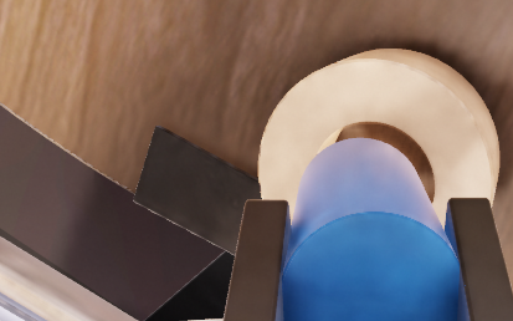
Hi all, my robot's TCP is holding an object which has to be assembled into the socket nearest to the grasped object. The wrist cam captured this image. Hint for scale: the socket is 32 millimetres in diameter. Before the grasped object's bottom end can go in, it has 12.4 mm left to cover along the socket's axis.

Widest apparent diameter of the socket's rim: 128 px
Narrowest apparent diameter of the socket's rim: 119 px
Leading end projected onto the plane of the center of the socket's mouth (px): (372, 185)
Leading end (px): (360, 200)
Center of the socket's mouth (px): (372, 185)
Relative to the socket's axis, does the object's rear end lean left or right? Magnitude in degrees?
Right, 16 deg
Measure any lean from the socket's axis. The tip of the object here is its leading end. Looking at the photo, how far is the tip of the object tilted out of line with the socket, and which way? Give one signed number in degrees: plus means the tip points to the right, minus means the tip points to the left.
-16°
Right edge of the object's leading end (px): (422, 198)
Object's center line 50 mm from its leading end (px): (371, 280)
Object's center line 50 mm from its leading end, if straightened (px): (290, 285)
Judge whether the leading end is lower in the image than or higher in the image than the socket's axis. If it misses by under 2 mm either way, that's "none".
none
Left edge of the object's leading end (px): (297, 201)
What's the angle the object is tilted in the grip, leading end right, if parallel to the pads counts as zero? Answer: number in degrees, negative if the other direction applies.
-1
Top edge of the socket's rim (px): (370, 121)
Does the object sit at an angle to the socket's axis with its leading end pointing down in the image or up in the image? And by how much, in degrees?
Down, 1 deg
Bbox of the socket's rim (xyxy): [311, 121, 434, 244]
